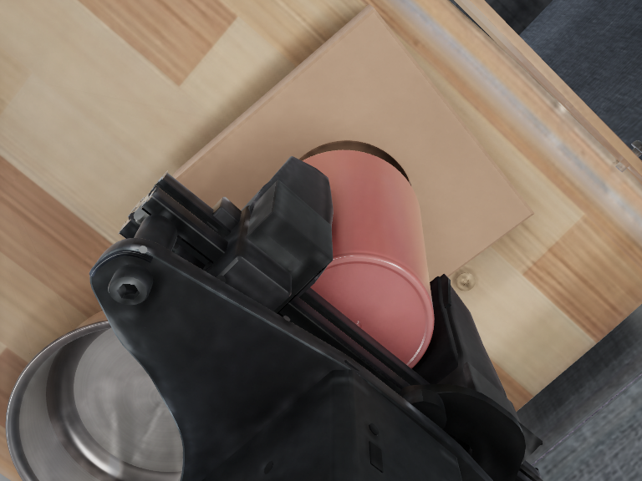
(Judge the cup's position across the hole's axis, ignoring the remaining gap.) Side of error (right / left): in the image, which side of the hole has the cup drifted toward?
Left

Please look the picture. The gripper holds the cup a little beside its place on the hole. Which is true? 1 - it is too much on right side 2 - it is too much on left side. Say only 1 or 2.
2

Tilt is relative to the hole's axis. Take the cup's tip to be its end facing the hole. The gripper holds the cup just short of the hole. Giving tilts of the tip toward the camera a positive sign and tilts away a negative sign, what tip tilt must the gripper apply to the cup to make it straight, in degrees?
-5°

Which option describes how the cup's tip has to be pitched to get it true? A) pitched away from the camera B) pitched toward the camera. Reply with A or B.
A

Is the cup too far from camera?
No

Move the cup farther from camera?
Yes

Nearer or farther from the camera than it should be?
nearer

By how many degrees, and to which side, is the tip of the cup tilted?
2° to the left

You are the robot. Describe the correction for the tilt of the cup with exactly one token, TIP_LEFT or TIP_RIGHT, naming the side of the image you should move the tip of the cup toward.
TIP_RIGHT

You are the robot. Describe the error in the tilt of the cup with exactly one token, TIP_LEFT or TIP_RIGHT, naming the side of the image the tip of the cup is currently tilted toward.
TIP_LEFT
